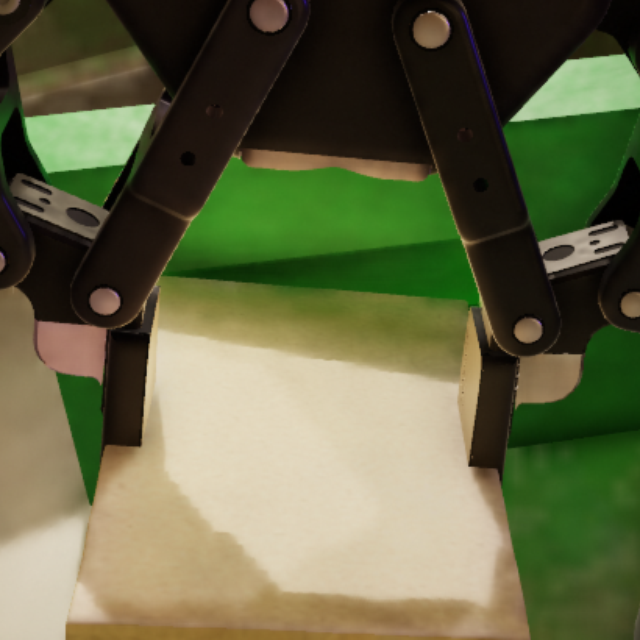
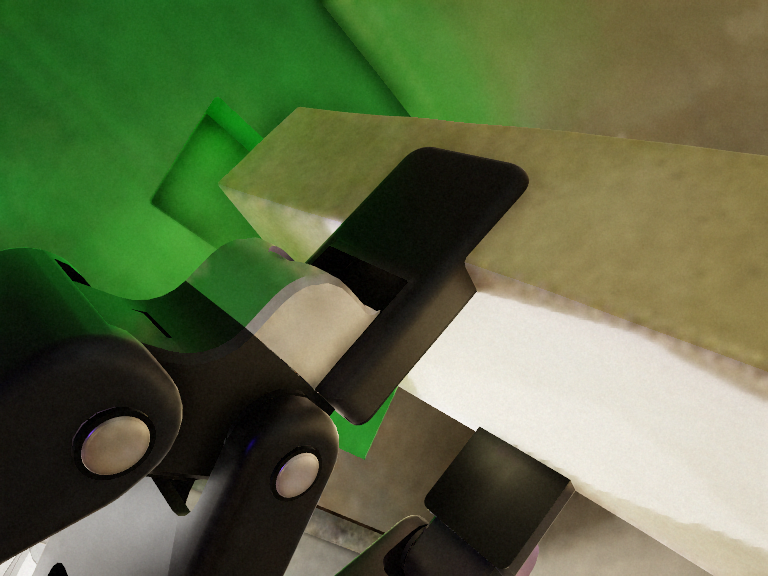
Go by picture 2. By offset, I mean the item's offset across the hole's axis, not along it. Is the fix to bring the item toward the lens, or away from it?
Toward the lens, 3.9 mm.

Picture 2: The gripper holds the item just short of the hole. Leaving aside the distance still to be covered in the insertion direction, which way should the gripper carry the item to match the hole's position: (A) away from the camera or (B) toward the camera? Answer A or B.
B

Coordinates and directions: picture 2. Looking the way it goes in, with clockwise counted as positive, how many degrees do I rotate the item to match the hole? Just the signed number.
-12

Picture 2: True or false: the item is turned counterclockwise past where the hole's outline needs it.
False

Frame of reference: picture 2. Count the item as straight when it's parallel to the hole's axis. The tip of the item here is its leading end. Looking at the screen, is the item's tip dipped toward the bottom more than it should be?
No

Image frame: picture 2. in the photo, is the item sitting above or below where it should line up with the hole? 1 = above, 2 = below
2

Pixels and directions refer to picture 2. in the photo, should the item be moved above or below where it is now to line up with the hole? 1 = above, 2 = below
1

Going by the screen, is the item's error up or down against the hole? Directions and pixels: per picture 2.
The error is down on the screen.

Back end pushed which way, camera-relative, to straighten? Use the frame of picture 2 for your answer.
Away from the camera.

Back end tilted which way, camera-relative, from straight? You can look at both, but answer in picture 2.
Toward the camera.
